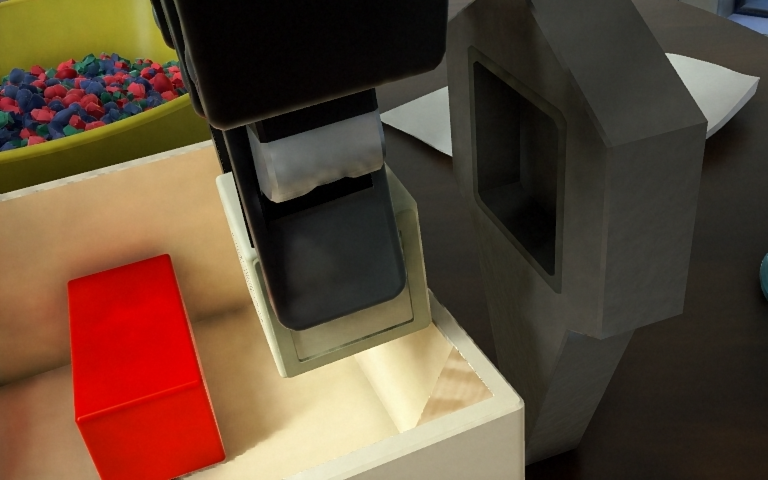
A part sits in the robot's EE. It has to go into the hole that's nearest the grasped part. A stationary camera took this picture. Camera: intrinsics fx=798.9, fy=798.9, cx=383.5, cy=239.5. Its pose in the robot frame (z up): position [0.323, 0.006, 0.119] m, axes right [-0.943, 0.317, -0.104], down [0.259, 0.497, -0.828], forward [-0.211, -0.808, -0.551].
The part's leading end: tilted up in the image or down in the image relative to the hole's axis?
Up

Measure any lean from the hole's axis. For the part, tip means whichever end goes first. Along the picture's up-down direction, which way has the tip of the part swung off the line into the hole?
Upward

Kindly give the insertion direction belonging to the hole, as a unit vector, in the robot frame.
[-1.00, 0.00, 0.00]

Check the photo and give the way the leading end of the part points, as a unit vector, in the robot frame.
[-1.00, -0.02, 0.04]

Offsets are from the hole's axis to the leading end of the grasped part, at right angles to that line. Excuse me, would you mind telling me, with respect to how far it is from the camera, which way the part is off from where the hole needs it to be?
Too far from the camera

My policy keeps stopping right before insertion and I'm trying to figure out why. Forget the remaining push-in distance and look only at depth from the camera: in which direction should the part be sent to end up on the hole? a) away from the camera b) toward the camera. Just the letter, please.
b

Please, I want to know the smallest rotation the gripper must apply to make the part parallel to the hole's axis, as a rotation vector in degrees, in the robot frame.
[0, -3, -1]

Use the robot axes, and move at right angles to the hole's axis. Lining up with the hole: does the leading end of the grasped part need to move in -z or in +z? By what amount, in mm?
8 mm +z

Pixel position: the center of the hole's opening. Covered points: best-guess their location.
(512, 165)

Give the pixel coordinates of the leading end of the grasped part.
(397, 226)

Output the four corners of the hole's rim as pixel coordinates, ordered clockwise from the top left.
(472, 56), (558, 123), (555, 282), (478, 197)

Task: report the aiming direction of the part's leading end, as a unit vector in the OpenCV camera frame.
[0.93, -0.31, 0.20]

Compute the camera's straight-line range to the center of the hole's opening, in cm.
15.3 cm

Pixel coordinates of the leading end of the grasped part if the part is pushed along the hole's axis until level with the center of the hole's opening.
(508, 196)

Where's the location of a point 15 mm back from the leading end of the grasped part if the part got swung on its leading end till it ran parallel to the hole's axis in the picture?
(321, 246)
